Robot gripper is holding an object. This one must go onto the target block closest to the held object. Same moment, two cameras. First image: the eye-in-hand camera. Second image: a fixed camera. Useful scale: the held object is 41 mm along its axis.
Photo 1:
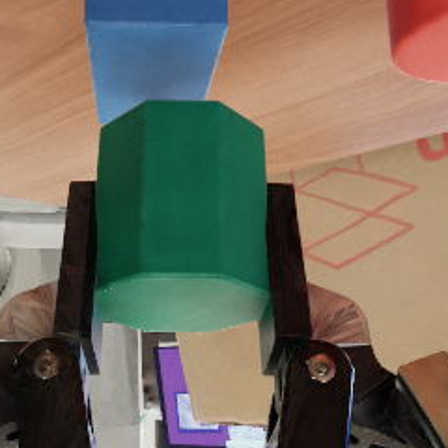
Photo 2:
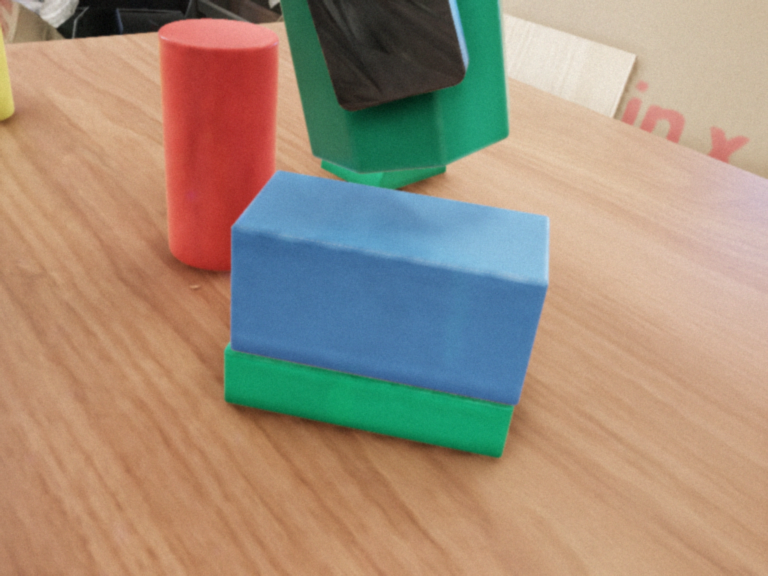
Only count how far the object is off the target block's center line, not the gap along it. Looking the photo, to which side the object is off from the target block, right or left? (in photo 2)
Right

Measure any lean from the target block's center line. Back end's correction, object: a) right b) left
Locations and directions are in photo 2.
a

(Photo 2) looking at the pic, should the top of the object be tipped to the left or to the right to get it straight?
right

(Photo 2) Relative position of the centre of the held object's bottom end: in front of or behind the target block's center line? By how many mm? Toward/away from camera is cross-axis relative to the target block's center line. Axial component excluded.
6.9 mm behind
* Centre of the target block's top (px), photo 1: [152, 84]
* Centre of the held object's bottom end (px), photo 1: [181, 145]
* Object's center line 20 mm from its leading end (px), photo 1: [181, 220]
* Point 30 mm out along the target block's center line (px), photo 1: [152, 204]
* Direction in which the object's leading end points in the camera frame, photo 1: [0.00, -0.89, 0.46]
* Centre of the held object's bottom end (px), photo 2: [413, 133]
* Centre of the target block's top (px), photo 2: [399, 219]
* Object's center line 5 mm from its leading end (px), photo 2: [409, 108]
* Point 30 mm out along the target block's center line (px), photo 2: [416, 68]
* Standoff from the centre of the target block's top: 15.4 mm
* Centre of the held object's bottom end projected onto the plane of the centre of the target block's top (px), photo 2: [404, 205]
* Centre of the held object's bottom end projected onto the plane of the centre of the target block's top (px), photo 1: [180, 84]
